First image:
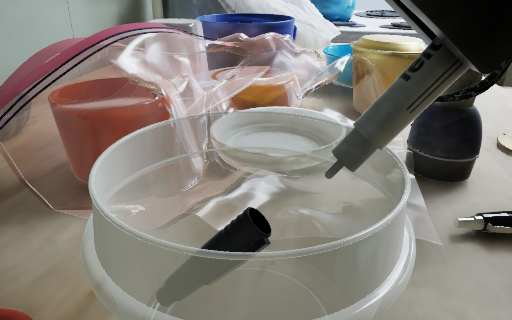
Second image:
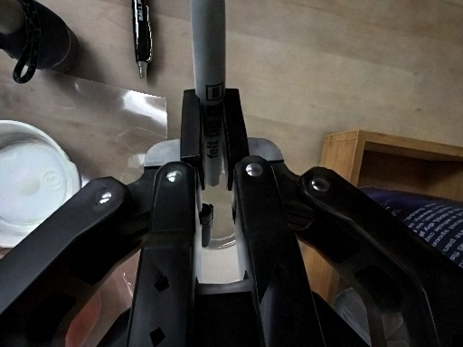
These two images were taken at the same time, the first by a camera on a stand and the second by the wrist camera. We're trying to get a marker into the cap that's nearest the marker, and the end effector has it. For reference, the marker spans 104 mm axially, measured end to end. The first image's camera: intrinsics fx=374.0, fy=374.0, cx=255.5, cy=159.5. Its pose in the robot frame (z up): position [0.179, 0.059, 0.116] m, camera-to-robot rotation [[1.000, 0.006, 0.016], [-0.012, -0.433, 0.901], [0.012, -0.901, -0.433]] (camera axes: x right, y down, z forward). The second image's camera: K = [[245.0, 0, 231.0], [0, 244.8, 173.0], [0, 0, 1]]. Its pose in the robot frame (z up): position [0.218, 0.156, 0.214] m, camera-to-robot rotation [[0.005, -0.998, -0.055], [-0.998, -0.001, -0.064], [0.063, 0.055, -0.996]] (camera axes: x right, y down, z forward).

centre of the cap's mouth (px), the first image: (259, 220)
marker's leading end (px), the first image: (325, 177)
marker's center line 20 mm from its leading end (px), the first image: (375, 129)
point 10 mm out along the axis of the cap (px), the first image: (281, 203)
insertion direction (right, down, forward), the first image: [-0.72, 0.63, 0.29]
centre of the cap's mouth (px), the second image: (202, 210)
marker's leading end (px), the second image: (213, 186)
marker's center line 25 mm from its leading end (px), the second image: (212, 160)
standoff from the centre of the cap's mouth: 28.4 mm
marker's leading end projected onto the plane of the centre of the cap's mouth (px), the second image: (213, 211)
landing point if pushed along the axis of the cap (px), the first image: (257, 232)
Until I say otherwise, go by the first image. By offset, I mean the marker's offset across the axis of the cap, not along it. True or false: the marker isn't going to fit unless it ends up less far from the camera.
False
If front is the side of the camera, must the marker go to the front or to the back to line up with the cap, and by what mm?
To the back, 7.4 mm.
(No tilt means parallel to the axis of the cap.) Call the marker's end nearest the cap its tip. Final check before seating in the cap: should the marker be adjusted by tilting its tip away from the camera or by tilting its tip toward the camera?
It should be adjusted by tilting its tip 3° toward the camera.
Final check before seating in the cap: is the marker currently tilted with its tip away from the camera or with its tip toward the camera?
It is tilted with its tip 3° away from the camera.
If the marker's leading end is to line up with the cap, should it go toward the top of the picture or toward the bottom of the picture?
up
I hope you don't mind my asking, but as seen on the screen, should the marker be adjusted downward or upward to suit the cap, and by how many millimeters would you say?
Upward, 2.4 mm
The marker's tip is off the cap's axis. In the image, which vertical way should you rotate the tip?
Up
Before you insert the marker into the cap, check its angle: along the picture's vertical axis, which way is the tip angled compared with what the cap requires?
Down
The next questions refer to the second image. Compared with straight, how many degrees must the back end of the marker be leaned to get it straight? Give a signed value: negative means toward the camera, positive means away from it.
+7°
